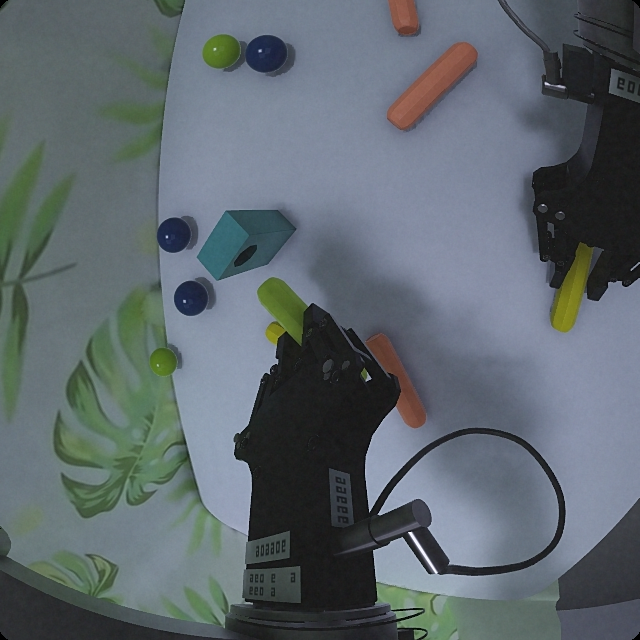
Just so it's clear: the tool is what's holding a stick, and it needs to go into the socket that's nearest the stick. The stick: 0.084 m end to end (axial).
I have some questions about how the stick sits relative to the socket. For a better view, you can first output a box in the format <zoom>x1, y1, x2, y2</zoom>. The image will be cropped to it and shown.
<zoom>190, 210, 320, 340</zoom>
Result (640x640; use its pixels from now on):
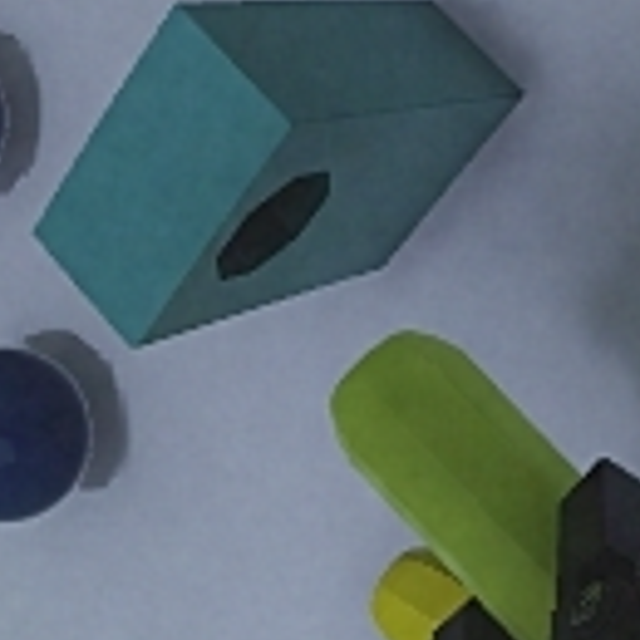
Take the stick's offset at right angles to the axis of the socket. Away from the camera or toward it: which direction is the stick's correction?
Away from the camera.
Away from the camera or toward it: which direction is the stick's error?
Toward the camera.
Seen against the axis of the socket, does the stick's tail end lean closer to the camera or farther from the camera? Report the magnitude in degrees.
0 degrees
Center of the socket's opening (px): (274, 225)
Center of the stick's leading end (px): (368, 367)
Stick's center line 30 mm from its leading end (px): (532, 540)
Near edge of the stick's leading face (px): (358, 357)
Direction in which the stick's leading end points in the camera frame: [-0.69, -0.72, 0.02]
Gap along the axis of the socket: 0.026 m
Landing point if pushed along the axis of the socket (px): (238, 225)
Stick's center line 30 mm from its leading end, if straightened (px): (530, 542)
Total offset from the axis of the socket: 0.010 m
